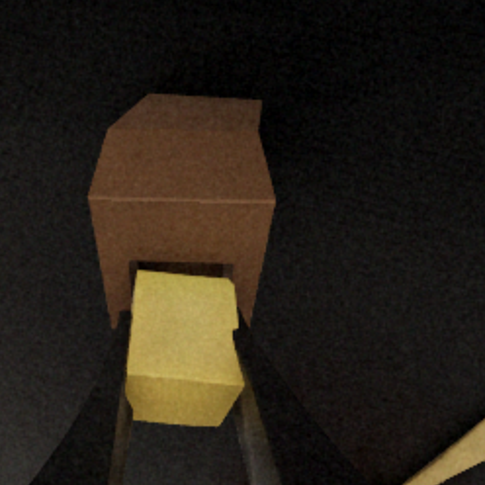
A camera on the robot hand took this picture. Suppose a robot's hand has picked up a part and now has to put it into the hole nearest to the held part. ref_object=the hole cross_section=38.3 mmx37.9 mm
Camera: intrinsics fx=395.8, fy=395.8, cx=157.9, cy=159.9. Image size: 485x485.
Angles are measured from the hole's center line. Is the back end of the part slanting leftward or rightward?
It slants rightward.
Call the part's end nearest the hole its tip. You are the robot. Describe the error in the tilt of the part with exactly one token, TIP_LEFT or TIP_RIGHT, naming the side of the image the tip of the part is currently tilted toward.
TIP_LEFT
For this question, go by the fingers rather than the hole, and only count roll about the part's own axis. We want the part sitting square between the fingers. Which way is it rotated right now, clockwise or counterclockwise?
Right now it's rotated clockwise, by 7°.
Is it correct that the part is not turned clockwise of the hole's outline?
No
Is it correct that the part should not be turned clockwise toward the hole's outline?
Yes
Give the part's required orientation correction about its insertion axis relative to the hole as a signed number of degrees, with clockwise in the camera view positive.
-8°
